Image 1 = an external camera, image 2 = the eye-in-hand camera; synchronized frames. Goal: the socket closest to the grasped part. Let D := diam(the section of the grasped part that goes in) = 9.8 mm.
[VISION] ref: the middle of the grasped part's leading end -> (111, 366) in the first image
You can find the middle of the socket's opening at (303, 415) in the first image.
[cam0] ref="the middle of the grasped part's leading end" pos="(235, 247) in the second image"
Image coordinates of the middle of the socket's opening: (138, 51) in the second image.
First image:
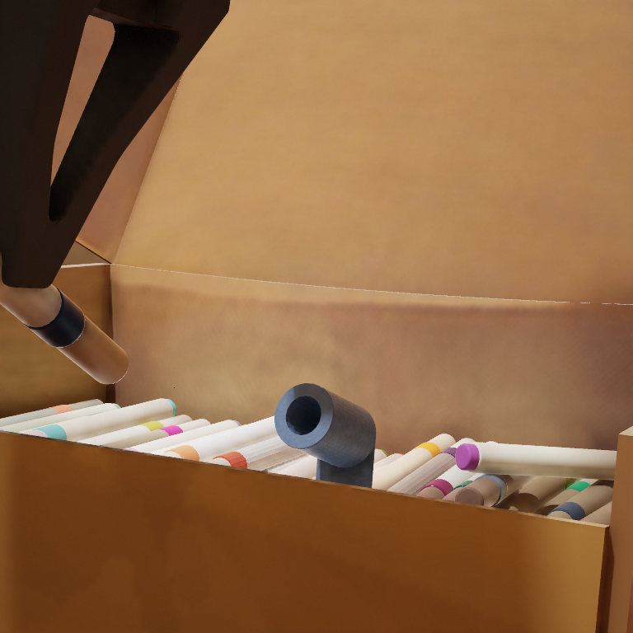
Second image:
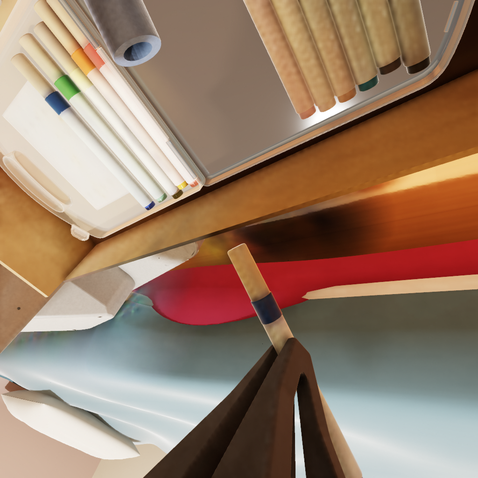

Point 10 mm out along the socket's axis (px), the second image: (150, 78)
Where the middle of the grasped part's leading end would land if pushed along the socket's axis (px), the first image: (284, 441)
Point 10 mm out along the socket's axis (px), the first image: (286, 407)
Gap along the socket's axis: 87 mm

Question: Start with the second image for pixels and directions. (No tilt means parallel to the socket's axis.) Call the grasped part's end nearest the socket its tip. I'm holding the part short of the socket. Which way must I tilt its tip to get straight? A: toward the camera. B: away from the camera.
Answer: A

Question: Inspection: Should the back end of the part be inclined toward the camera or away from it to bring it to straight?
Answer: The back end should be inclined 11° away from the camera.
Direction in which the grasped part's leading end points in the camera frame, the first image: [0.31, 0.38, 0.87]
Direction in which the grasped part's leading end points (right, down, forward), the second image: [-0.45, -0.89, -0.01]
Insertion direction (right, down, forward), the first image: [0.47, 0.27, 0.84]

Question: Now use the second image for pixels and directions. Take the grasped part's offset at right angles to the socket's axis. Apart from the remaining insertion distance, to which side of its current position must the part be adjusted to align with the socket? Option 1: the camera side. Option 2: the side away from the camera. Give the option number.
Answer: 1

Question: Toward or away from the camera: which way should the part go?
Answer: Toward the camera
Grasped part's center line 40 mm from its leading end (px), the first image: (36, 302)
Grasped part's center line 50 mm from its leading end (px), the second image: (283, 341)
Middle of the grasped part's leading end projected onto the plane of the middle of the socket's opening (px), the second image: (147, 60)

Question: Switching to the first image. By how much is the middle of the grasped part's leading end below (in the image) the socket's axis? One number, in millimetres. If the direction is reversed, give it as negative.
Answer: +9

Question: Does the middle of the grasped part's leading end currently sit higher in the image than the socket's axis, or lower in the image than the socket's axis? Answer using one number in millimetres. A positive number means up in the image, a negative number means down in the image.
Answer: -9
